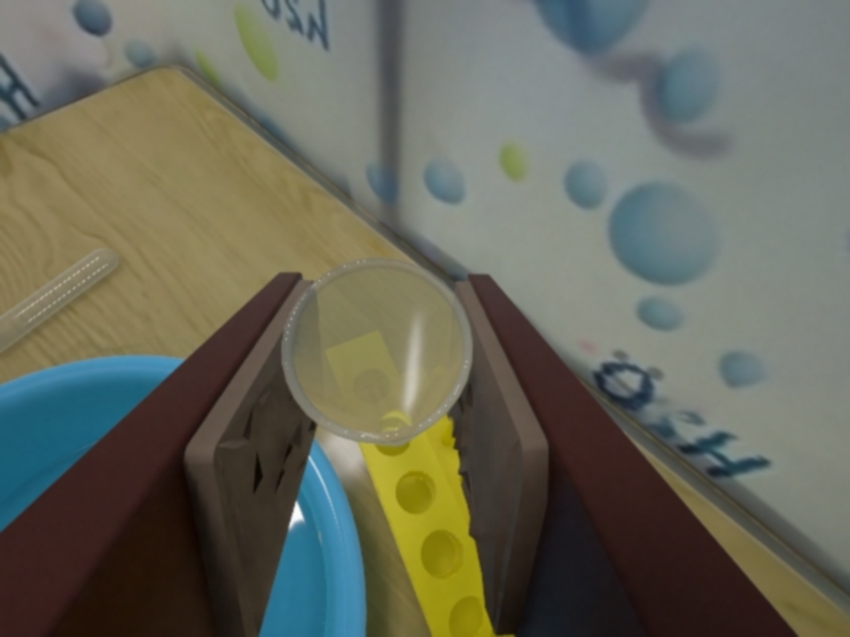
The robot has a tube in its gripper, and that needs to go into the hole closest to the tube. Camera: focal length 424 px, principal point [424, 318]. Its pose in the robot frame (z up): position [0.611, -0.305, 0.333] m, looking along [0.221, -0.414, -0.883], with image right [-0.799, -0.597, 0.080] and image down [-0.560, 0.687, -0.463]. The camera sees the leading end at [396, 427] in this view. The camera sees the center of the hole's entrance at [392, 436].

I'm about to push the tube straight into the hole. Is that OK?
No. Swing the tube's rear end 11° toward the top of the picture, pivoting on its leading end. Shift the tube 2 mm to the left and 4 mm toward the bottom of the picture. Then slide it straight in.

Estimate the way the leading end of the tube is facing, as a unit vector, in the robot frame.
[0.09, -0.16, -0.98]

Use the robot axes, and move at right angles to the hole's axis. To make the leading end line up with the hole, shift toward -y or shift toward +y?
+y

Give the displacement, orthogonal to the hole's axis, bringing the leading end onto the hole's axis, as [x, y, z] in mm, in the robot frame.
[-0.6, 3.9, 0.0]

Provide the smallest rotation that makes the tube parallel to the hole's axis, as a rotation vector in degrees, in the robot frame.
[9, 5, 0]

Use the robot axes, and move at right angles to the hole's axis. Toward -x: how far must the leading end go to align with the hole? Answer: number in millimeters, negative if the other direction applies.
1
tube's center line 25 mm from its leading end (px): [395, 425]
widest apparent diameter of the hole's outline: 40 px
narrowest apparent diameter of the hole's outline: 39 px
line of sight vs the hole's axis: 12°
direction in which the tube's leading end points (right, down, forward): [-0.05, 0.29, 0.96]
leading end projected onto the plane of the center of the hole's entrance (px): [396, 429]
